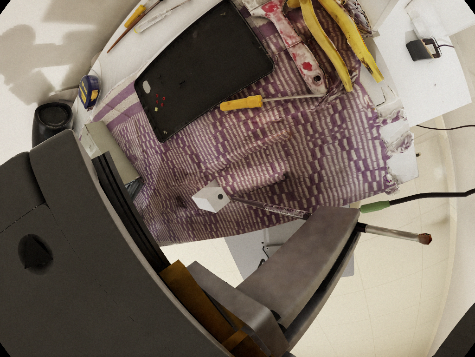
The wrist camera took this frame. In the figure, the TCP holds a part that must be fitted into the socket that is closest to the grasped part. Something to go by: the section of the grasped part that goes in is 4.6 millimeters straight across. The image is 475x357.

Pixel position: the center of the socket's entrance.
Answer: (220, 196)
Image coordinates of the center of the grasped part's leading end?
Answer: (232, 198)
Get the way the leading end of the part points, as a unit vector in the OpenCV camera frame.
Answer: [-0.53, -0.04, 0.85]
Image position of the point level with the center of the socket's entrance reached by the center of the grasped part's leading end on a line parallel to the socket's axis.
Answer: (227, 197)
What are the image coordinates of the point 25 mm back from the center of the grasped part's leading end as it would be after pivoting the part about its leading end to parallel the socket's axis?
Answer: (244, 199)
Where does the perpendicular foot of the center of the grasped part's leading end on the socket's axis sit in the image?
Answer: (224, 197)
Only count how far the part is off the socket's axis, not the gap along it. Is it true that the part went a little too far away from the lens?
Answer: Yes
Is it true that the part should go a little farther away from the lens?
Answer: No
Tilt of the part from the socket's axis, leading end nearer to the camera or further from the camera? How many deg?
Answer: 4 degrees nearer
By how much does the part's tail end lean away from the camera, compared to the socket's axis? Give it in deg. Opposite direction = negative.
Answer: +4
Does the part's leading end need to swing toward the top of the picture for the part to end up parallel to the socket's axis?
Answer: no
